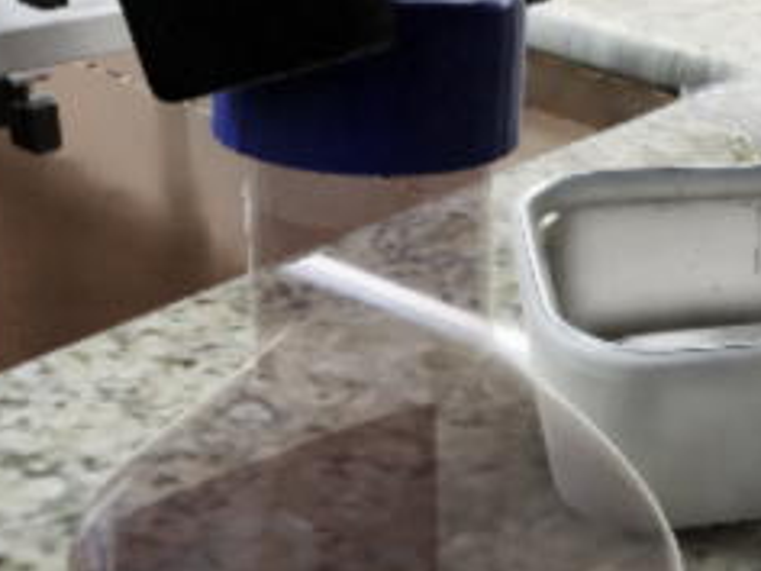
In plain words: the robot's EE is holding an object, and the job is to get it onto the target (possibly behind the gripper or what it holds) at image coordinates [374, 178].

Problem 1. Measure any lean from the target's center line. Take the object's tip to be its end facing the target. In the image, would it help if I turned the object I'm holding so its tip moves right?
Yes
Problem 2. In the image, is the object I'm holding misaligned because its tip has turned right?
No
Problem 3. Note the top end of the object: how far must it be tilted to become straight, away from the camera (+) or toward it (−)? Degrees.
-4.4°
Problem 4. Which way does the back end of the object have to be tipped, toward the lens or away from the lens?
Toward the lens
